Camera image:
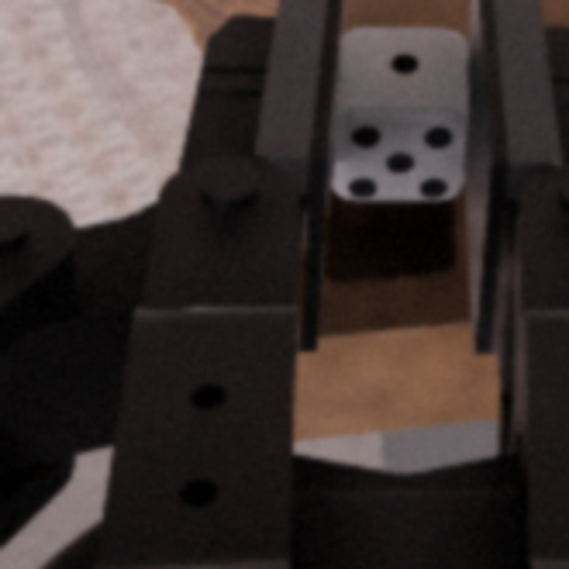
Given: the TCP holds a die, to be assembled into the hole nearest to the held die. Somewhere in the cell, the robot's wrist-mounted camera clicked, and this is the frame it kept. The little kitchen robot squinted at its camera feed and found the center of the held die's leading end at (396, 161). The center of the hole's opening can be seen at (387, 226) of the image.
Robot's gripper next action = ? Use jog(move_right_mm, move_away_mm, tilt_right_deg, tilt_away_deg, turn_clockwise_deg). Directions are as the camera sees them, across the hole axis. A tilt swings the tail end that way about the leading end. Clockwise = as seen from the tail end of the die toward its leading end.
jog(-1.2, -3.3, -4, 4, -3)
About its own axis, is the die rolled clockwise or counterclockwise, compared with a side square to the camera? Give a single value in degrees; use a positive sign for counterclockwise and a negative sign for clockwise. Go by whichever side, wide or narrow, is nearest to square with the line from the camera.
3
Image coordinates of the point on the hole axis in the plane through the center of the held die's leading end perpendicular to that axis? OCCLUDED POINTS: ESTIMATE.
(386, 182)
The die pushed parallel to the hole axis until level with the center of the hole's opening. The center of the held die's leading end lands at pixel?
(397, 205)
